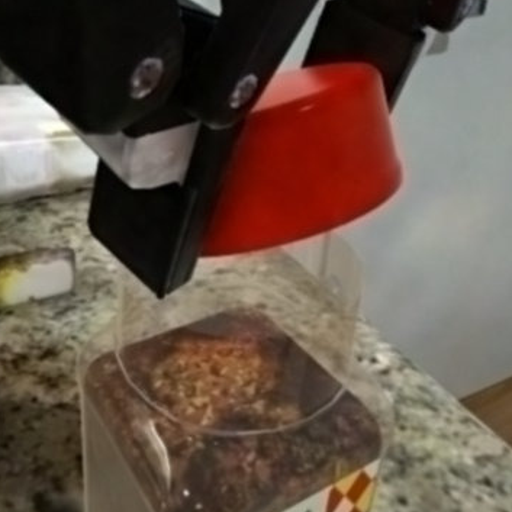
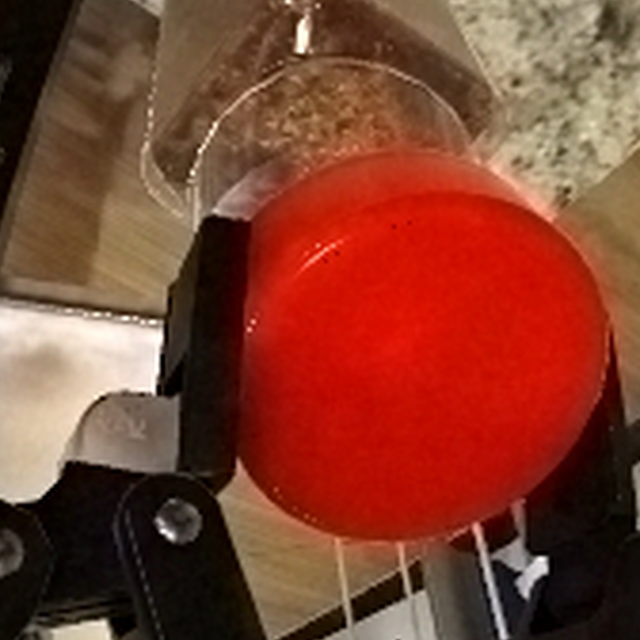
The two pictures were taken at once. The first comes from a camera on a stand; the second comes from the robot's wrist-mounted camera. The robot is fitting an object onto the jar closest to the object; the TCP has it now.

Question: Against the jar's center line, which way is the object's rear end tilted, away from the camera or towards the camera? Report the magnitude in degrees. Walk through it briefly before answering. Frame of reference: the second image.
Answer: If it were straight, the object would be seen about 47° from end-on
It's seen about 30° from end-on
Its rear end leans 47 - 30 = 17° towards the camera, so its leading end points away from the camera
So: Towards, 17 deg
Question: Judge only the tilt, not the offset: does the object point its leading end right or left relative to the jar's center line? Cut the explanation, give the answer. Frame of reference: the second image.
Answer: Left
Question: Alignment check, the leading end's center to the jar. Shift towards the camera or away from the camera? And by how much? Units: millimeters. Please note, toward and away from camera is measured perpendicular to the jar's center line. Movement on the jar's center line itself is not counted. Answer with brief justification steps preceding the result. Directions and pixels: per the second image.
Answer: The second image: leading end at (390,322), jar at (349,266)
The first image: leading end at (258,199), jar at (238,256)
Let g be the gap along the axis, d the offset away from the second image's camera, and s the offset to the right in the second image
s ≈ 4.6 mm
In the second image it looks 9.8 mm out along the axis: 0.68 g + 0.74 d - 0.02 s = 9.8
In the first image it looks 3.3 mm across the axis (right is positive): 1.0 d + 0.08 s = 3.3
Solving: g = 11.4 mm, d = 2.9 mm
So: Towards, 2.9 mm
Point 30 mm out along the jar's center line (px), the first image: (247,121)
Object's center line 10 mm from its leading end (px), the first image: (247,153)
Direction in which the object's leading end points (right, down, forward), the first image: [0.26, 0.94, 0.21]
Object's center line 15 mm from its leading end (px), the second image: (417,367)
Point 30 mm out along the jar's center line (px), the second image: (376,408)
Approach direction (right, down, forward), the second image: [-0.13, -0.66, 0.74]
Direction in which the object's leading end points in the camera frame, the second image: [-0.22, -0.37, 0.90]
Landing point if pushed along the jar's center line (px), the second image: (379,273)
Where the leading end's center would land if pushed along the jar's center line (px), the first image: (254,246)
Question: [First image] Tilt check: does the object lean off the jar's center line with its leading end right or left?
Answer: Right
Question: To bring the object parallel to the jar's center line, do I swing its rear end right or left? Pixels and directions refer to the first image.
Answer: Right
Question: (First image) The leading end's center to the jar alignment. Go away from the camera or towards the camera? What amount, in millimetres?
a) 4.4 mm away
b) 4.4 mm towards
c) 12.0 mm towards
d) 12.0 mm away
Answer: b
